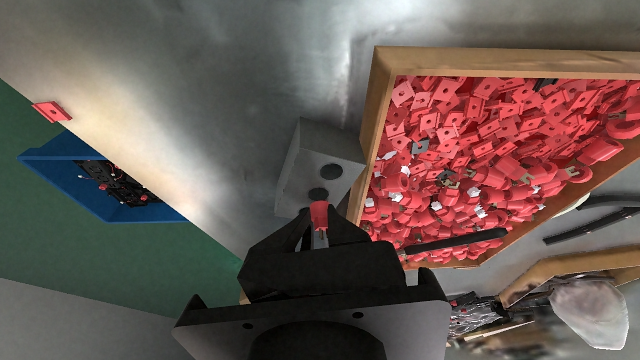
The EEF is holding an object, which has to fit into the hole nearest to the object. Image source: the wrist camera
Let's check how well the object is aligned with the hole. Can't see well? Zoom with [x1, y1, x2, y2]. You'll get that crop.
[280, 150, 380, 250]
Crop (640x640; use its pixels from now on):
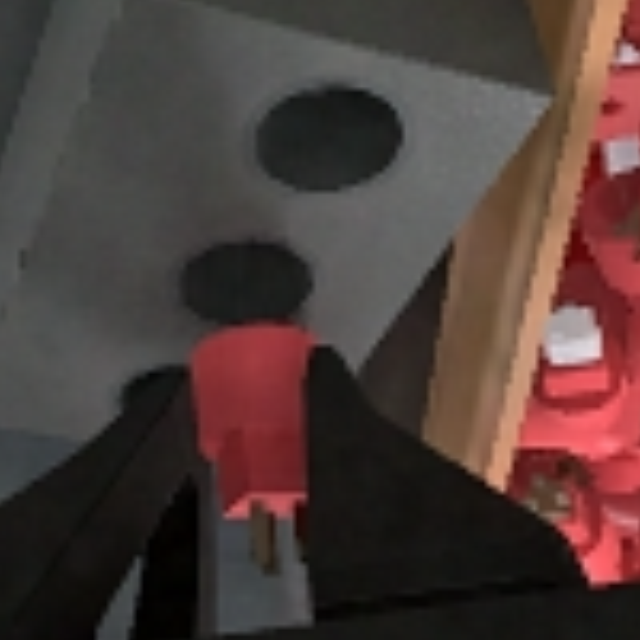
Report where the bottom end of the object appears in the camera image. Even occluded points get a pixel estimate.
x=254, y=346
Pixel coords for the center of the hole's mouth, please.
x=245, y=285
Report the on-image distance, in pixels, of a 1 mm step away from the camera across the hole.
4.8
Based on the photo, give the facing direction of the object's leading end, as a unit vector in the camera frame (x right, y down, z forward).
[-0.10, -0.88, 0.46]
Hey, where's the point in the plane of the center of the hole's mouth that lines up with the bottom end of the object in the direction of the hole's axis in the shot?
x=252, y=321
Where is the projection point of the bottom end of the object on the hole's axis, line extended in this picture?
x=247, y=309
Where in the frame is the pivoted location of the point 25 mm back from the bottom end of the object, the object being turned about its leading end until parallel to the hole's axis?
x=266, y=513
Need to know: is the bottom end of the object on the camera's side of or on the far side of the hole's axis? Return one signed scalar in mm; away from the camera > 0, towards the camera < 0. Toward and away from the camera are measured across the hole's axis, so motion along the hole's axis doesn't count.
8.0
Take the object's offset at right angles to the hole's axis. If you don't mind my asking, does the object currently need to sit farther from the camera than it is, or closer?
closer
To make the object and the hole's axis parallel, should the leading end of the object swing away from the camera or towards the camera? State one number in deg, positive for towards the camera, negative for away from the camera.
-15
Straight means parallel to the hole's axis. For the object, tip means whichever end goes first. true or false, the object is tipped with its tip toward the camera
true
